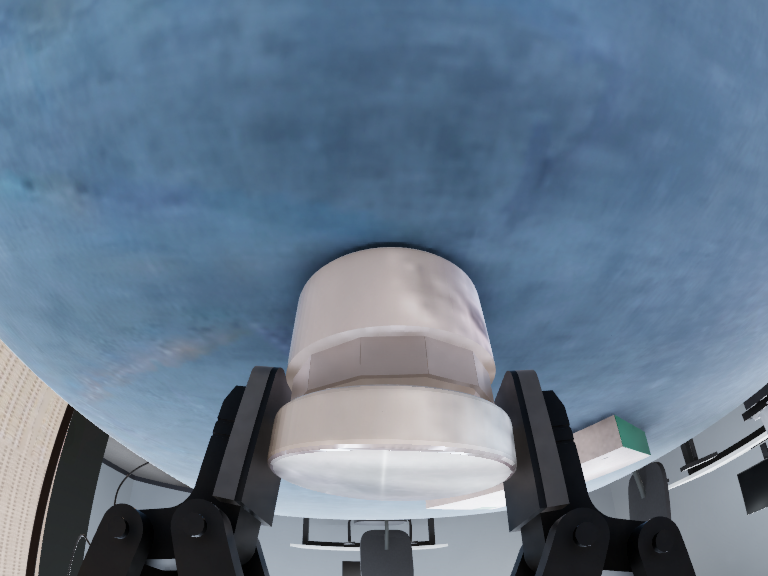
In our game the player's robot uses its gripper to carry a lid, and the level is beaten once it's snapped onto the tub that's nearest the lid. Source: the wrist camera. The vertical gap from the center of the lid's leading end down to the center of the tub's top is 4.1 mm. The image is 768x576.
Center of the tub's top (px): [392, 421]
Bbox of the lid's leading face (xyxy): [275, 381, 511, 464]
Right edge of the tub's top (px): [492, 414]
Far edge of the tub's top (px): [393, 450]
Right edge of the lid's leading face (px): [507, 431]
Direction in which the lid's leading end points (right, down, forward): [0.03, -0.74, 0.68]
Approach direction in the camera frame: [-0.02, -0.74, 0.67]
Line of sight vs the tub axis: 69 degrees
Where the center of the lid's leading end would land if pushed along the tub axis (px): [392, 420]
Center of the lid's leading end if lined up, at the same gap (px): [393, 436]
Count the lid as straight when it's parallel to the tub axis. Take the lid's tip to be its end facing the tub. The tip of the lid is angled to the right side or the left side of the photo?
It is angled to the right side.
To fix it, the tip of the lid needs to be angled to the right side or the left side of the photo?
It needs to be angled to the left side.
